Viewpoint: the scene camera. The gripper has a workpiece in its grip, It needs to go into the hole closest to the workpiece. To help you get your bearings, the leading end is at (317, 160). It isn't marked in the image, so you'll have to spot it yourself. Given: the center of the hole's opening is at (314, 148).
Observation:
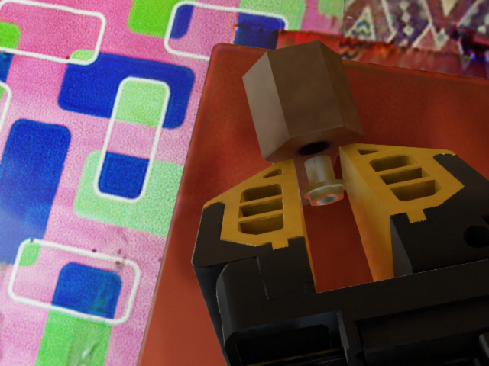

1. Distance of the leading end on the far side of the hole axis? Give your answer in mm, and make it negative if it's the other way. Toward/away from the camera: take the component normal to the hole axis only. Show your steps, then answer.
Leading end at (317, 160), hole at (314, 148)
Gap along the axis ≈ 3.0 mm
Pushed straight in, it lands at (314, 151)
Its miss has a component of 2.8 px away from the camera
Scale that way ≈ 1.05 px/mm
Offset = 2.8 / 1.05 = 2.7 mm
Answer: +2.7
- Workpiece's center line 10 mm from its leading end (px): (325, 190)
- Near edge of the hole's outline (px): (312, 143)
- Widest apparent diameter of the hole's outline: 33 px
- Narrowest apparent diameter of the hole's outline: 11 px
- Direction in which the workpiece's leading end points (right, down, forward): [-0.21, -0.93, 0.30]
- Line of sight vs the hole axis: 71°
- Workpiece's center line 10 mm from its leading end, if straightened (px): (325, 190)
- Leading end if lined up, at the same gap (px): (316, 157)
